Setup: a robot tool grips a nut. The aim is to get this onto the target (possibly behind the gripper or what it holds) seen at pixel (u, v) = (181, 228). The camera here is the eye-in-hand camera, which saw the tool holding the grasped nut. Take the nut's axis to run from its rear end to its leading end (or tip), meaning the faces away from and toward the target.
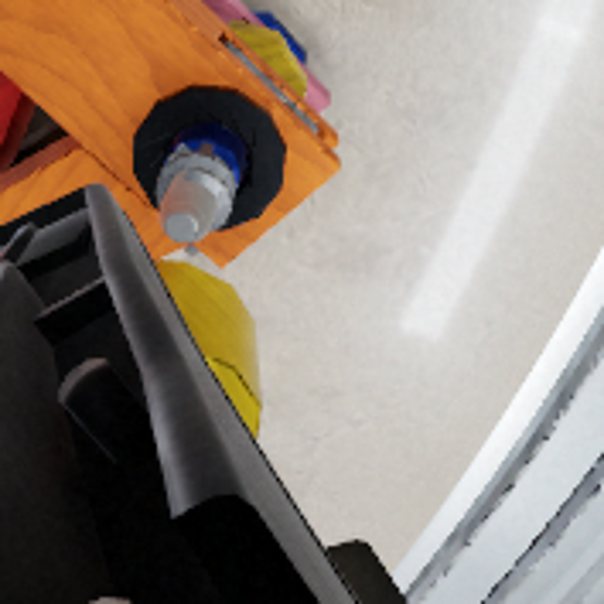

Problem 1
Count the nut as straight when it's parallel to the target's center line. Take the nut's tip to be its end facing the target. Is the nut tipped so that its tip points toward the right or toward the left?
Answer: Its tip points toward the left.

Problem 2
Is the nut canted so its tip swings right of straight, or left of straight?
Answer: Left

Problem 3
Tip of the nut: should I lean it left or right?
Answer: Right.

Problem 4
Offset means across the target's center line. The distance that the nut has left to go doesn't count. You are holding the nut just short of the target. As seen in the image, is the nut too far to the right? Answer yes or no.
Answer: Yes

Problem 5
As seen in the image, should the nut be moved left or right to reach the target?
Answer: Left

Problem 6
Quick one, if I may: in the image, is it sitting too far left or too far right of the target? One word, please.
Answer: right
